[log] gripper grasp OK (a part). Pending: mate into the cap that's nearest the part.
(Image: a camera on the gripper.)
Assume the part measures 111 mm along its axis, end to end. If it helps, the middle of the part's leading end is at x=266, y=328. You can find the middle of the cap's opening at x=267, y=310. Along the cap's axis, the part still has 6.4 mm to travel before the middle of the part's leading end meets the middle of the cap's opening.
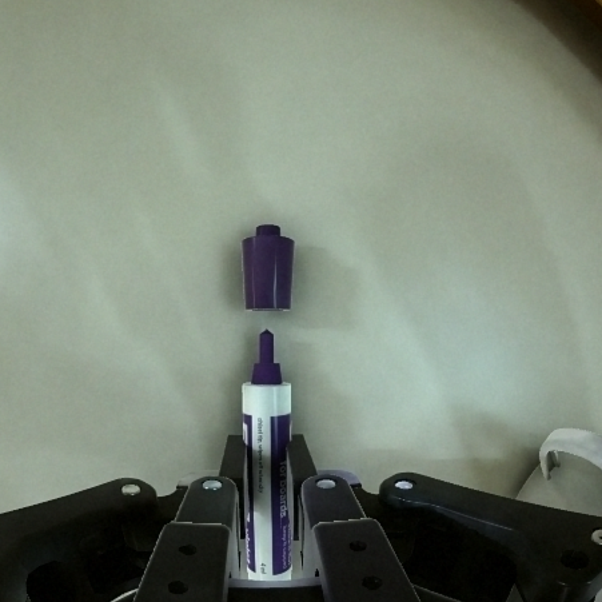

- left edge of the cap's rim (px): x=251, y=310
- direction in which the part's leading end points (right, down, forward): [0.00, -0.99, 0.15]
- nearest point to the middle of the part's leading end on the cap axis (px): x=267, y=328
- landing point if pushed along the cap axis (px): x=266, y=310
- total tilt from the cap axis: 4.5°
